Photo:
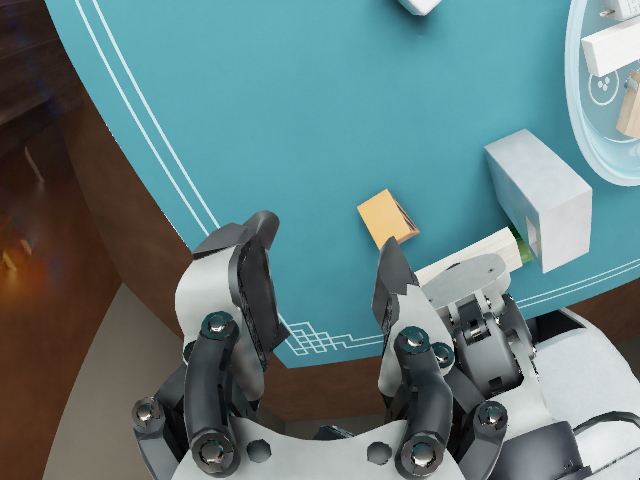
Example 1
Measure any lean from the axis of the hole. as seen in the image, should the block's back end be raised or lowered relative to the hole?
it should be raised.
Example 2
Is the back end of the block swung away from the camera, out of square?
Yes
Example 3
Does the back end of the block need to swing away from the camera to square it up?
No
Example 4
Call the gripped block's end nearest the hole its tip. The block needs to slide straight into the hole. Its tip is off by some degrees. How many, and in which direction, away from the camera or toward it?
3.7 degrees, toward the camera.
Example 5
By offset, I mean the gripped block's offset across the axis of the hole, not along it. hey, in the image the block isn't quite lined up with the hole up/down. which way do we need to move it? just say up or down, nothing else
up
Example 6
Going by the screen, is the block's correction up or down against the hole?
The correction is up on the screen.
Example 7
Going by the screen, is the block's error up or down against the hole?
The error is down on the screen.
